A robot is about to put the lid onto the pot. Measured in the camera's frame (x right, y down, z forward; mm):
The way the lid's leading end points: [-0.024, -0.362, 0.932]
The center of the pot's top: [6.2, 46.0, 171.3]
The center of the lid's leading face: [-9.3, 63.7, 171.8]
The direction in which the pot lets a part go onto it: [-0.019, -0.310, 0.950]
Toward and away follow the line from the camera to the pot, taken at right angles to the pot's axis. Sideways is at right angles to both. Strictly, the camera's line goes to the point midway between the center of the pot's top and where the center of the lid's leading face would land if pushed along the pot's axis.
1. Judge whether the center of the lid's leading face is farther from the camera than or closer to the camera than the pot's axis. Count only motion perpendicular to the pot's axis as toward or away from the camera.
Farther
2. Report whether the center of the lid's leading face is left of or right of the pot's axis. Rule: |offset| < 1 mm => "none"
Left
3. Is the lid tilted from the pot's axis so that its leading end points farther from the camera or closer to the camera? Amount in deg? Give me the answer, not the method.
Closer, 3°
